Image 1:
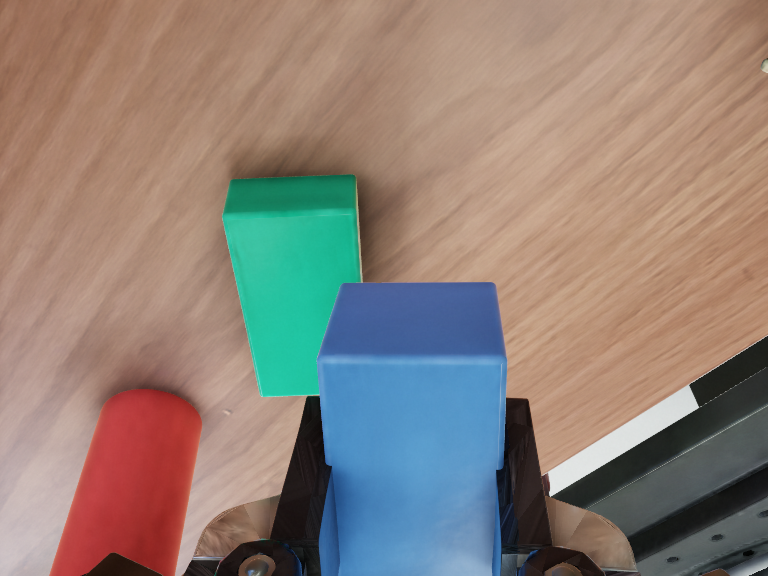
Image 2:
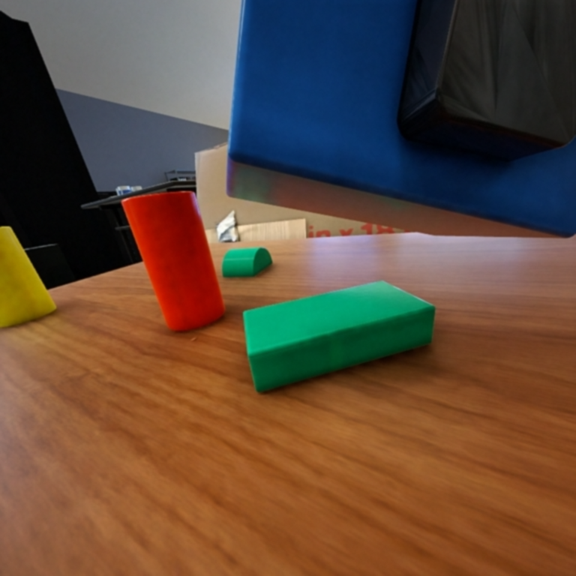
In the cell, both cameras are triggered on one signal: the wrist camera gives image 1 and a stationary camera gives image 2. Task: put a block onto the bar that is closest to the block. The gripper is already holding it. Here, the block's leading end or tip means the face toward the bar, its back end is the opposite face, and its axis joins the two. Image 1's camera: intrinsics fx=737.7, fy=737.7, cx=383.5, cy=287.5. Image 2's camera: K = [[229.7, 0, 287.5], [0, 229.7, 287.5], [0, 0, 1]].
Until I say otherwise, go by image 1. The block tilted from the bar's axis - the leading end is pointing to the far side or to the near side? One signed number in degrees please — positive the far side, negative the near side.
17
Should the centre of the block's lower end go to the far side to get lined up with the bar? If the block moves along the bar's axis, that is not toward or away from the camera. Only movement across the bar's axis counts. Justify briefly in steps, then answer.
Image 1: leading end at [420, 414], bar at [302, 315]
Image 2: leading end at [380, 215], bar at [330, 308]
Let g be the gap along the axis, d the offset away from image 1's camera, and s the offset to the right in image 1
s ≈ 25.7 mm
In image 1 it looks 18.4 mm out along the axis: 0.71 g + 0.71 d - 0.07 s = 18.4
In image 2 it looks 17.8 mm out along the axis: 0.89 g - 0.14 d - 0.43 s = 17.8
Solving: g = 31.9 mm, d = -3.4 mm
Answer: yes
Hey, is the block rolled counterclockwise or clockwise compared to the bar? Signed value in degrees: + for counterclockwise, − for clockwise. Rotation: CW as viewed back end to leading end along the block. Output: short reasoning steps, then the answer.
Across its leading end, its midline runs from [348, 413] to [492, 414]
Matched to the bar, that would run from [348, 412] to [492, 415]
So it's rolled about 1° counterclockwise
Answer: 1
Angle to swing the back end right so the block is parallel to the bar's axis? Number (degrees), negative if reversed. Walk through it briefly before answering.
Leading end at [420, 414]
20 mm back along its center line: [416, 478]
If it were straight, that would be at [427, 501]
The difference has a component of 12.2 px left
At about 5.5 px/mm, that's 12.2 / 5.5 = 2.2 mm
Its back end leans asin(2.2 / 20) = 6° that way, so its leading end points right
Answer: 6
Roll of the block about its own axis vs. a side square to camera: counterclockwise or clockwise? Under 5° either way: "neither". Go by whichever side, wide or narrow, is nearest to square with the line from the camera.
neither
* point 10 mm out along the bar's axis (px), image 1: [300, 346]
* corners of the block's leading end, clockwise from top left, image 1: [339, 280], [496, 280], [489, 528], [356, 525]
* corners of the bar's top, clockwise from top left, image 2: [241, 310], [382, 279], [438, 305], [246, 354]
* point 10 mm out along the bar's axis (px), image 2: [328, 281]
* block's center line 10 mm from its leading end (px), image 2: [391, 161]
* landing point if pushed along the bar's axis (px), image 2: [378, 348]
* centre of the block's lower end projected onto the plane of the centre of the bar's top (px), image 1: [411, 305]
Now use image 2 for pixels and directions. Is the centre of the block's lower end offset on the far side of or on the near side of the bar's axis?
near side
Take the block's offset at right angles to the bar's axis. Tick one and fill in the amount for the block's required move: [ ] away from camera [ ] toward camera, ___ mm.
Away from camera, 22.2 mm
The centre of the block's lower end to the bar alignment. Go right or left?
left
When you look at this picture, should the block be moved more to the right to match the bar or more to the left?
left
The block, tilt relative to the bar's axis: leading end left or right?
left
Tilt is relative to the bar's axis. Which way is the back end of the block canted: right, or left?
It's canted right.
